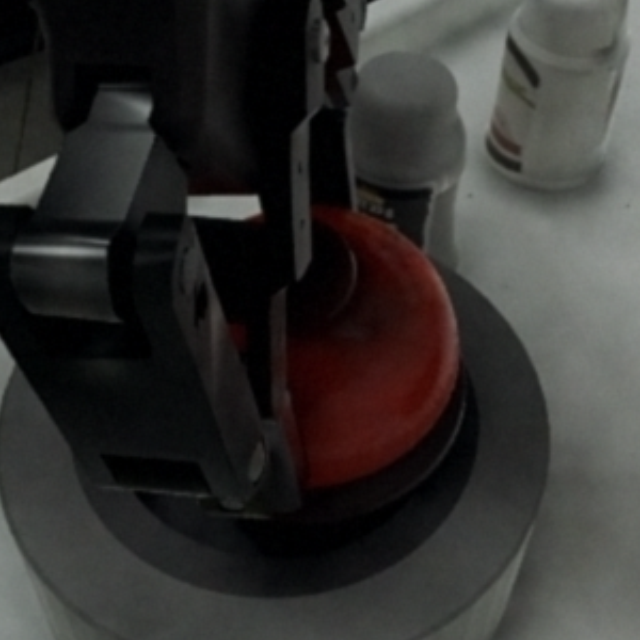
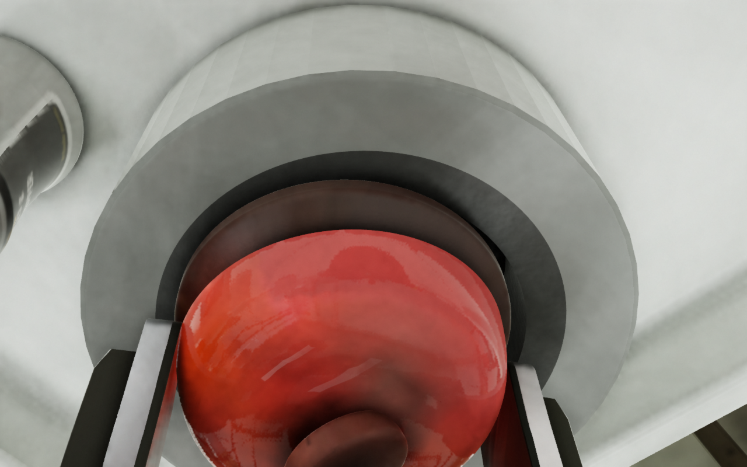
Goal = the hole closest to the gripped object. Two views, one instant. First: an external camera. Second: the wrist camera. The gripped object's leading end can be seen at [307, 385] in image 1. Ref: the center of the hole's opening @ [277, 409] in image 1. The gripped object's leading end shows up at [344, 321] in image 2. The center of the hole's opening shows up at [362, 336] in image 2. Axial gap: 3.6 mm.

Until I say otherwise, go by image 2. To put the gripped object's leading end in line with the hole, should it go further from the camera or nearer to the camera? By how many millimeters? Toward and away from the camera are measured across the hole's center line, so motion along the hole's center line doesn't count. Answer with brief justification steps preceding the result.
Image 2: leading end at [344, 321], hole at [362, 336]
Image 1: leading end at [307, 385], hole at [277, 409]
Let g be the gap along the axis, d the offset away from image 2's camera, and s the offset to the right in image 2
s ≈ -4.0 mm
In image 2 it looks -3.3 mm out along the axis: 0.62 g + 0.78 d + 0.01 s = -3.3
In image 1 it looks 7.0 mm across the axis (right is positive): -1.0 d = 7.0
Solving: g = 3.5 mm, d = -7.0 mm
=> 7.0 mm further
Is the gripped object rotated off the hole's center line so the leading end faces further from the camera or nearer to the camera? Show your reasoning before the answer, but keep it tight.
If it were straight, the gripped object would be seen about 37° from end-on
It's seen about 40° from end-on
Its tail end leans 40 - 37 = 3° further from the camera, so its leading end points nearer to the camera
=> Nearer
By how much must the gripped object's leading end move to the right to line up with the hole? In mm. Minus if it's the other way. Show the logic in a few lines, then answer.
Leading end at [344, 321], hole at [362, 336]
Gap along the axis ≈ 3.6 mm
Pushed straight in, it lands at [344, 312]
Its miss has a component of 18.0 px to the left
Scale that way ≈ 4.44 px/mm
Offset = 18.0 / 4.44 = 4.1 mm
=> 4.1
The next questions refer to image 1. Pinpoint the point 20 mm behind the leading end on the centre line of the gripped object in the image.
[304, 330]
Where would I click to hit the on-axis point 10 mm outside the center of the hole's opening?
[277, 383]
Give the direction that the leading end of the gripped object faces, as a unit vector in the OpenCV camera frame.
[-0.01, 0.64, 0.77]
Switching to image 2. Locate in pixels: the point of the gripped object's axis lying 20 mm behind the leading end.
[345, 386]
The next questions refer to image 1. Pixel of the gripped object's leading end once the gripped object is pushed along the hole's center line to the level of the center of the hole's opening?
[307, 394]
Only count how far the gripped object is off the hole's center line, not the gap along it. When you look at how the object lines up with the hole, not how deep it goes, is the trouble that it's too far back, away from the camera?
Yes
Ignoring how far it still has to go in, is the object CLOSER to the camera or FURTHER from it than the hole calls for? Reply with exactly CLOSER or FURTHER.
FURTHER
